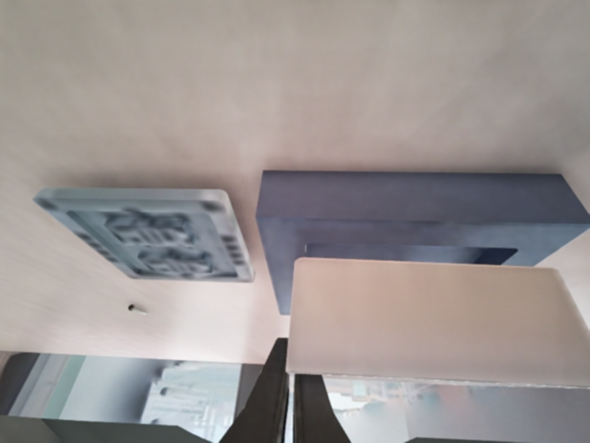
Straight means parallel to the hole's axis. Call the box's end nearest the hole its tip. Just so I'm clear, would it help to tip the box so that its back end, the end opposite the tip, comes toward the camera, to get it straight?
Yes
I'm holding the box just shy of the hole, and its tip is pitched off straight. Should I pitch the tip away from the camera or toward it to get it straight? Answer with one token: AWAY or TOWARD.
AWAY
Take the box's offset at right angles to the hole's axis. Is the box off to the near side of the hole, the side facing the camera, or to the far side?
near
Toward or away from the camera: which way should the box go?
Away from the camera
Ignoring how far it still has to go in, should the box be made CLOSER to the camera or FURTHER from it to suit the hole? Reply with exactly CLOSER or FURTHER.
FURTHER
